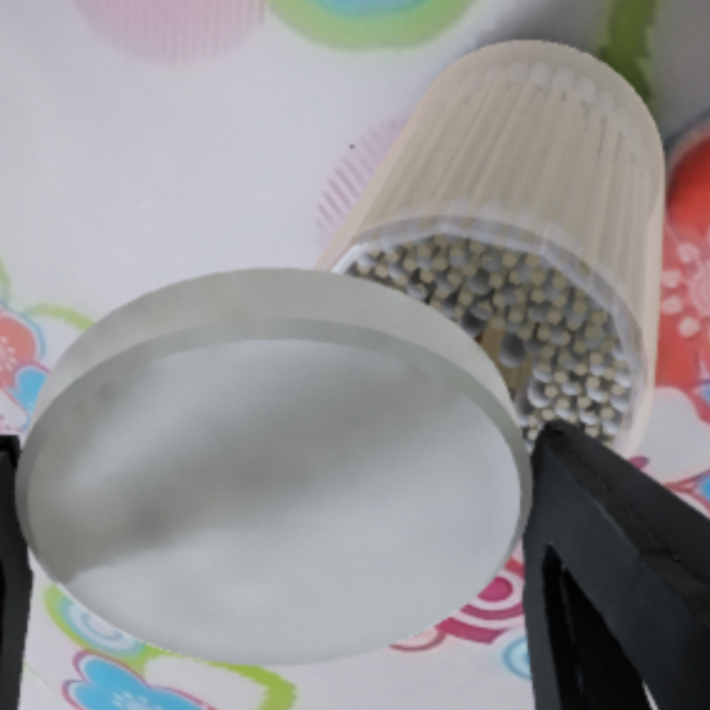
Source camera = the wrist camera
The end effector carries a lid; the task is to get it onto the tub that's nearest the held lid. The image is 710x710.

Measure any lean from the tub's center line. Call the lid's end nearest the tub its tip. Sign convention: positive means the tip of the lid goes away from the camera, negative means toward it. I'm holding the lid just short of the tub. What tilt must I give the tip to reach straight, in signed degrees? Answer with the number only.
-7
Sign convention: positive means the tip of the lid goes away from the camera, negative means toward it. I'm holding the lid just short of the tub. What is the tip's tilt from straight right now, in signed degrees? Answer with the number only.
7
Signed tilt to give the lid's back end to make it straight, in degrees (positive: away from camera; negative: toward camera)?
+7°
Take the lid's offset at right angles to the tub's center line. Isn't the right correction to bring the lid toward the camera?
No
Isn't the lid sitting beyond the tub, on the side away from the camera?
No
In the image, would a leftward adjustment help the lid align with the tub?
No
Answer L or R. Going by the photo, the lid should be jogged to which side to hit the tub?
R
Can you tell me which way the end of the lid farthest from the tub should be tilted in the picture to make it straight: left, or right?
Left
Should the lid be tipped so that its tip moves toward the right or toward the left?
Its tip should move toward the right.
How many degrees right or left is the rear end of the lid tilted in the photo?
22° right.
